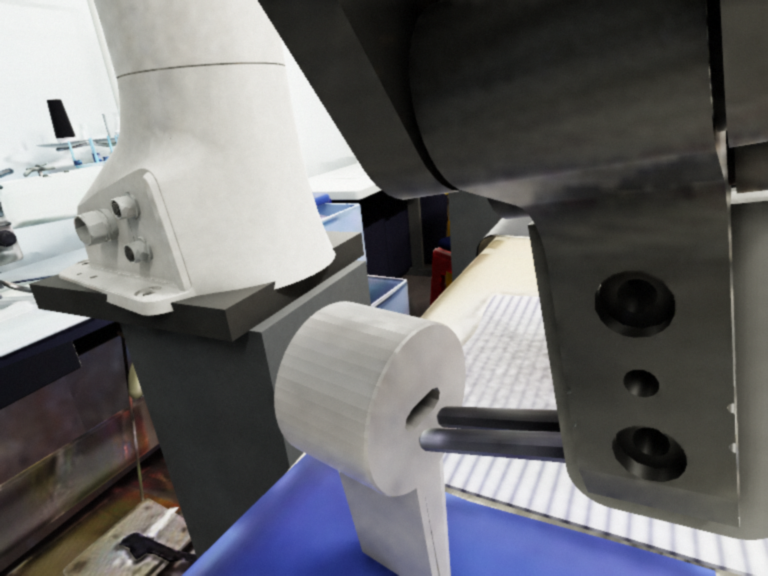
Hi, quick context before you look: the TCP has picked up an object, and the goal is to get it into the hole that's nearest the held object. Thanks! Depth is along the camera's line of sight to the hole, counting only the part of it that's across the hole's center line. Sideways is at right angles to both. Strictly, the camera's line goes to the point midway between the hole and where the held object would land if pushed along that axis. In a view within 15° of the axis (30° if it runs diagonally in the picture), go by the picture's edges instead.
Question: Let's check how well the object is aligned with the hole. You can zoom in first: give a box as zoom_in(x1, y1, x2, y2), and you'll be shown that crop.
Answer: zoom_in(340, 300, 610, 570)
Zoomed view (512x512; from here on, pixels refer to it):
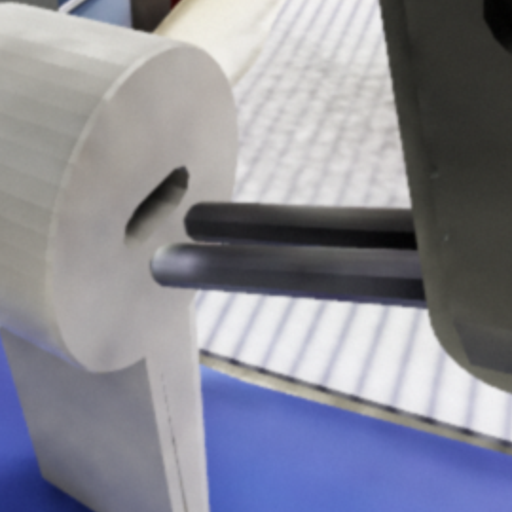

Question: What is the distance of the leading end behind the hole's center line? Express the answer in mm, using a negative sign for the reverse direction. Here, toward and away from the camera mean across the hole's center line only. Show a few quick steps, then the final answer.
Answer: Leading end at x=172, y=241, hole at x=158, y=206
Gap along the axis ≈ 4.7 mm
Pushed straight in, it lands at x=135, y=227
Its miss has a component of 14.5 px toward the viewer
Scale that way ≈ 4.49 px/mm
Offset = 14.5 / 4.49 = 3.2 mm
=> -3.2

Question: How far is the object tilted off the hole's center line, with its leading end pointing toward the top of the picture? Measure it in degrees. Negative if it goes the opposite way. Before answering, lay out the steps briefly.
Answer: Leading end at x=172, y=241
20 mm back along its center line: x=348, y=253
If it were straight, that would be at x=356, y=313
The difference has a component of 53.2 px toward the top of the picture
At about 11.32 px/mm, that's 53.2 / 11.32 = 4.7 mm
Its tail end leans asin(4.7 / 20) = 14° that way, so its leading end points toward the bottom of the picture
=> -14

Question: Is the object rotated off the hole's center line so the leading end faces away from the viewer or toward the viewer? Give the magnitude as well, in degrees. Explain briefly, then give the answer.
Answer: If it were straight, the object would be seen about 63° from end-on
It's seen about 52° from end-on
Its tail end leans 63 - 52 = 11° toward the viewer, so its leading end points away from the viewer
=> 11 deg away
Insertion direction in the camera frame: [-0.78, -0.15, 0.60]
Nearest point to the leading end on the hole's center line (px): x=193, y=220
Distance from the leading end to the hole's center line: 4.3 mm
